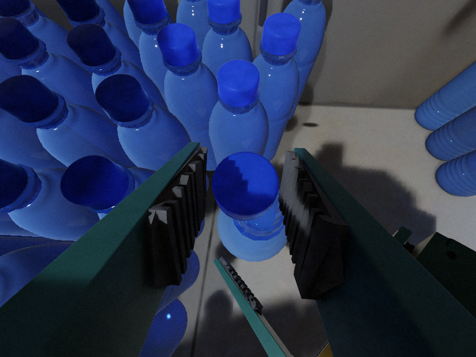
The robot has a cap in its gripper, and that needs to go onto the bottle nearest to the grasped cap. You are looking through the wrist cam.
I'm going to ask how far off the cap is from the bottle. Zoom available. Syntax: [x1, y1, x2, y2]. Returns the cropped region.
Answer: [160, 120, 300, 260]
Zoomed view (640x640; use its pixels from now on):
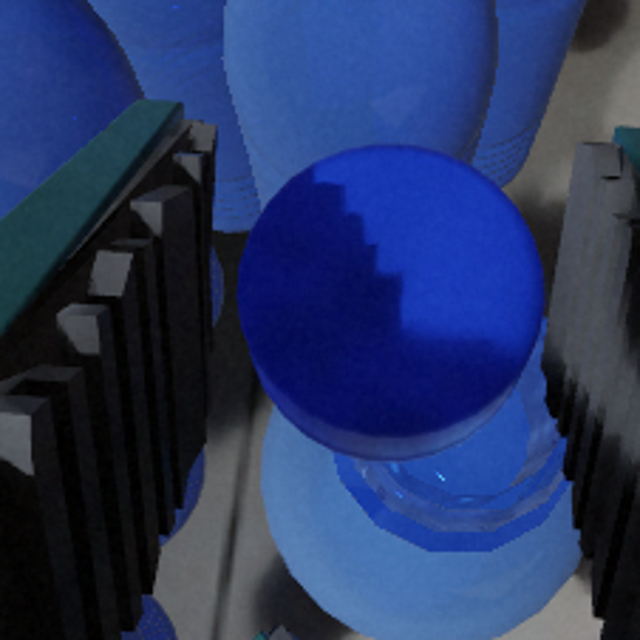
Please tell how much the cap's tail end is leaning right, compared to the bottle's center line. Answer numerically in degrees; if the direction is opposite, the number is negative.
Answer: -0.3
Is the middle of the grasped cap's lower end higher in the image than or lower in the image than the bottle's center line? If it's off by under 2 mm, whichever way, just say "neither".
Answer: Higher
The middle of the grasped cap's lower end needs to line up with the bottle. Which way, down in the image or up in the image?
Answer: Down
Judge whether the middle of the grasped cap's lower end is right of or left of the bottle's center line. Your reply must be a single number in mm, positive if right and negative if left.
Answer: -9
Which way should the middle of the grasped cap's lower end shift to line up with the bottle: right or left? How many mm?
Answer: 9 mm right
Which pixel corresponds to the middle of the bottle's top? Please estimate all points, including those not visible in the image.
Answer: [468, 392]
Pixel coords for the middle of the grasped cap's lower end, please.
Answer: [388, 320]
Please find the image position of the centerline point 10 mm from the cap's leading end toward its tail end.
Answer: [390, 289]
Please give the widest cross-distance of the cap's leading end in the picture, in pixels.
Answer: 280
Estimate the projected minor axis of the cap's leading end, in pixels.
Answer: 267
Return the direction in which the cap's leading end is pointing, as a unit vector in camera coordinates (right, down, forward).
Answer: [0.01, 0.35, 0.94]
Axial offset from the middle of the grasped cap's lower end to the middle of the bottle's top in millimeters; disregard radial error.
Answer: Unclear from nearly end-on: probably 0 to 9 mm. A side view would settle it.
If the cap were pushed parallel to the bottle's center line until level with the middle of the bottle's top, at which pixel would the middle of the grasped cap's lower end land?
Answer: [387, 330]
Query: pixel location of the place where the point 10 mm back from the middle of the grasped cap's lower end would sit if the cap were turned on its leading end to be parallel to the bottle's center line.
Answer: [390, 290]
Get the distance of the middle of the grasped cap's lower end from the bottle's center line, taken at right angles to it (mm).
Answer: 11
